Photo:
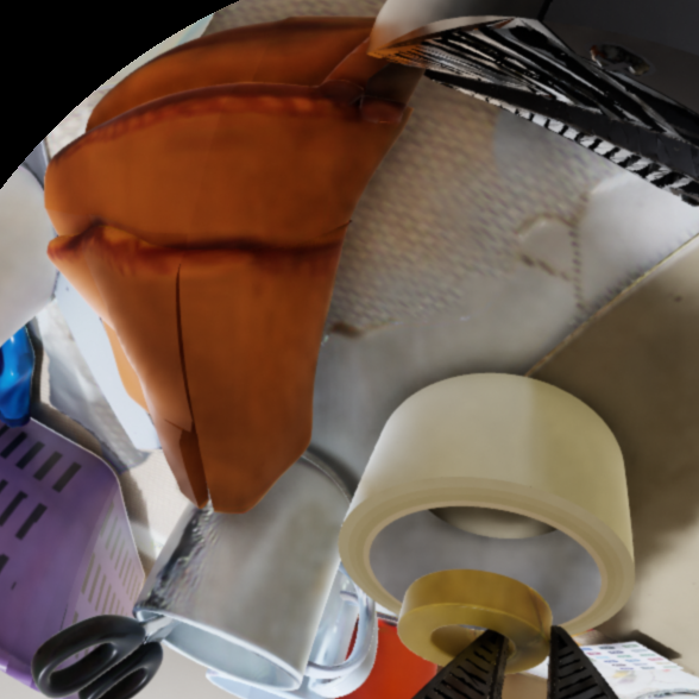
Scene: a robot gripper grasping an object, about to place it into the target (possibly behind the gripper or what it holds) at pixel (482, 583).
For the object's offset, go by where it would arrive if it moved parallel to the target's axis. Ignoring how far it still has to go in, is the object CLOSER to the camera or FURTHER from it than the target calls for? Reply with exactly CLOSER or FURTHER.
FURTHER

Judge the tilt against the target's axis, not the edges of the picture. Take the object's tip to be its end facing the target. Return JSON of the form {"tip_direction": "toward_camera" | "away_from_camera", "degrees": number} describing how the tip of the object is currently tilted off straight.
{"tip_direction": "away_from_camera", "degrees": 3}

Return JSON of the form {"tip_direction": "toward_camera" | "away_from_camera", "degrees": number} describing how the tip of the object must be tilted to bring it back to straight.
{"tip_direction": "toward_camera", "degrees": 3}
